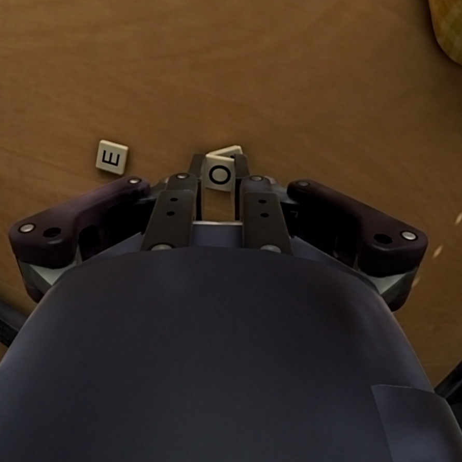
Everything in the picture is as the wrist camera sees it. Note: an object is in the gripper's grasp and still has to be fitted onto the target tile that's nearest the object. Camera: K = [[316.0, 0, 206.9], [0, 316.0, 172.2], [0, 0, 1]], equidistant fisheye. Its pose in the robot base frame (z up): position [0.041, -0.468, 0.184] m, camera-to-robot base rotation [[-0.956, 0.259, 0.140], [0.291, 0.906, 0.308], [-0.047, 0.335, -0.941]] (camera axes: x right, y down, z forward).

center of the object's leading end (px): [219, 172]
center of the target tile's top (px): [229, 165]
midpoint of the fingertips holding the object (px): [220, 172]
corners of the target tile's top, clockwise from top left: [209, 155], [240, 146], [248, 176], [218, 184]
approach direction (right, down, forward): [0.05, -0.34, 0.94]
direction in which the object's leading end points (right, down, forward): [0.05, -0.27, 0.96]
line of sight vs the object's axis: 16°
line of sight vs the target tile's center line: 18°
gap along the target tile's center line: 12.9 mm
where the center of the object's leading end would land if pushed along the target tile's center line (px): [220, 165]
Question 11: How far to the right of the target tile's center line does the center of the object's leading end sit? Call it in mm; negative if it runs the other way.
-5.3
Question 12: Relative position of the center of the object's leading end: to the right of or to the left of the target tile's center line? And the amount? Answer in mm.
5.3 mm left
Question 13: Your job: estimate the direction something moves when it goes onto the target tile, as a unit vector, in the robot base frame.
[0.00, 0.00, -1.00]
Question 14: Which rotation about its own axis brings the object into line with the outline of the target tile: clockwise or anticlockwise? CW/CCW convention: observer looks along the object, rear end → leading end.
anticlockwise
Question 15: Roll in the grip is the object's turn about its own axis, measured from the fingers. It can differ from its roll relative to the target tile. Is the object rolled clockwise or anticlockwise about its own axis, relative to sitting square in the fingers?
clockwise
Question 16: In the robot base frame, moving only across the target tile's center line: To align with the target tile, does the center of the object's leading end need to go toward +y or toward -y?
+y
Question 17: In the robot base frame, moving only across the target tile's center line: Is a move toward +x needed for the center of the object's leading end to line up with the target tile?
no
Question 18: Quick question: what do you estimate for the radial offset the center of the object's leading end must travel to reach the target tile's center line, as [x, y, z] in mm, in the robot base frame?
[-5.1, 1.7, 0.0]
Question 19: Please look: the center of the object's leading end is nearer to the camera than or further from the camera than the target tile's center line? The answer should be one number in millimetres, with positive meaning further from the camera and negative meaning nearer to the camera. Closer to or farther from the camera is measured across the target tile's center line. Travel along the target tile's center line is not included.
-0.4
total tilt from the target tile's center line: 4°
